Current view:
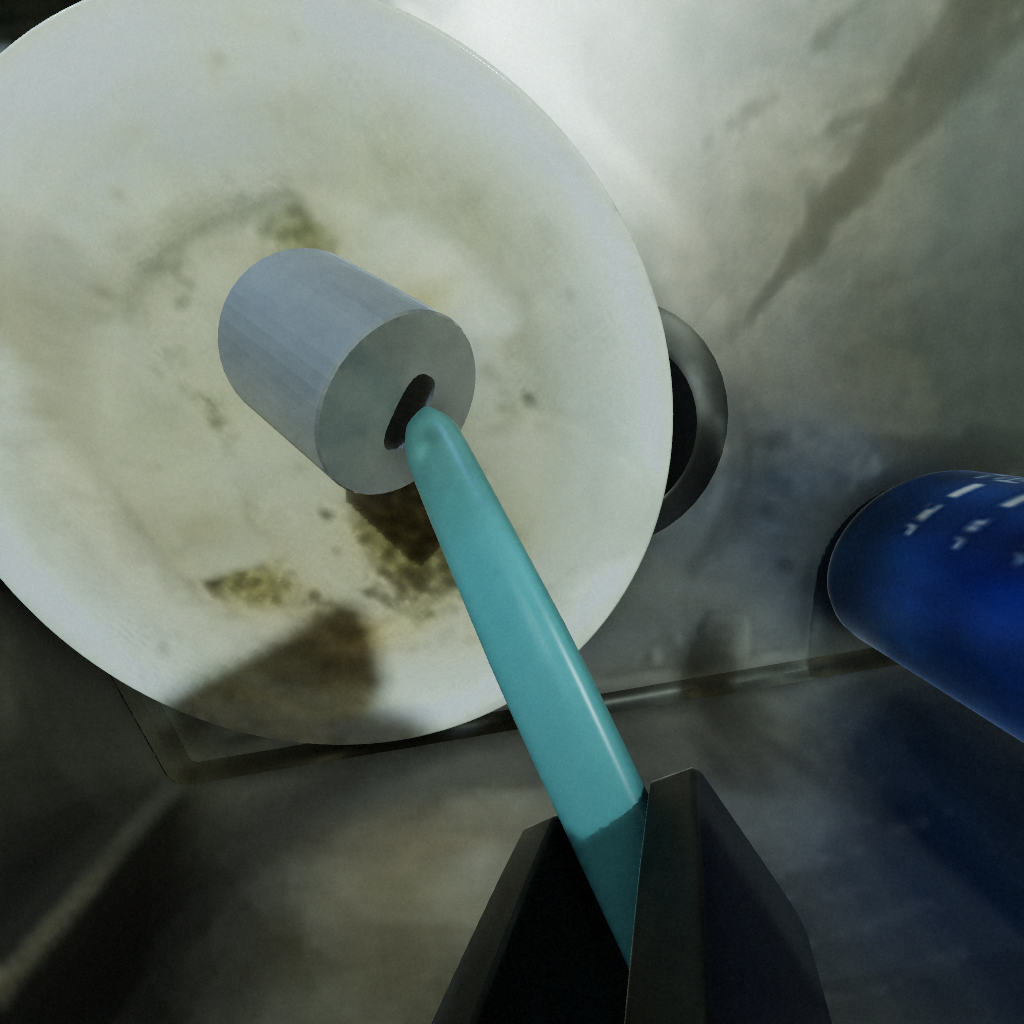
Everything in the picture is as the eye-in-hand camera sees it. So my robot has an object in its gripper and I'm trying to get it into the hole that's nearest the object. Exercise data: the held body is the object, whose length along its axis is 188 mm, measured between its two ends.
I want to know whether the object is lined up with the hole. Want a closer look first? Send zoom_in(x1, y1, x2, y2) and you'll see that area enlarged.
zoom_in(250, 290, 600, 640)
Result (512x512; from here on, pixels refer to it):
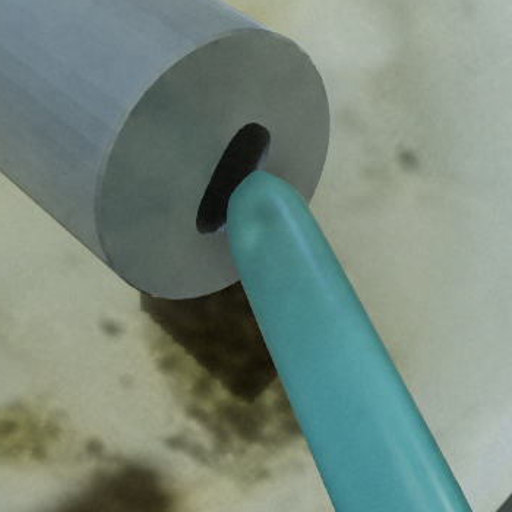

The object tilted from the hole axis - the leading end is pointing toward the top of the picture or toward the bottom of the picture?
Up

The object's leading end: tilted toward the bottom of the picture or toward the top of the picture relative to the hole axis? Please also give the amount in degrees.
Up, 23°

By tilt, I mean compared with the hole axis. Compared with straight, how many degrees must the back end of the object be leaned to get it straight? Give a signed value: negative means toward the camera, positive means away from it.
+9°

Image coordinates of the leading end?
(247, 184)

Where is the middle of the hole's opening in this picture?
(233, 182)

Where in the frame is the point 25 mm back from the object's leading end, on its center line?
(305, 308)

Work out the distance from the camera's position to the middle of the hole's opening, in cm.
9.4 cm

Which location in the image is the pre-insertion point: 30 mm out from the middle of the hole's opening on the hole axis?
(374, 281)

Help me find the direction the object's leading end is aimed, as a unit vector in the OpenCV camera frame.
[-0.43, -0.81, 0.40]

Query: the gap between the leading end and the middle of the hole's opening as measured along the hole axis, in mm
2.4 mm

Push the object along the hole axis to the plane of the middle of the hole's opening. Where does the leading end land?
(236, 177)

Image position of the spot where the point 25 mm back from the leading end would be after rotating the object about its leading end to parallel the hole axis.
(363, 267)

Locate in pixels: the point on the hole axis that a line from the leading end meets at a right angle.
(243, 189)

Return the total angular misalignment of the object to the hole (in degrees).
24°

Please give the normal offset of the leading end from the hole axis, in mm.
0.8 mm
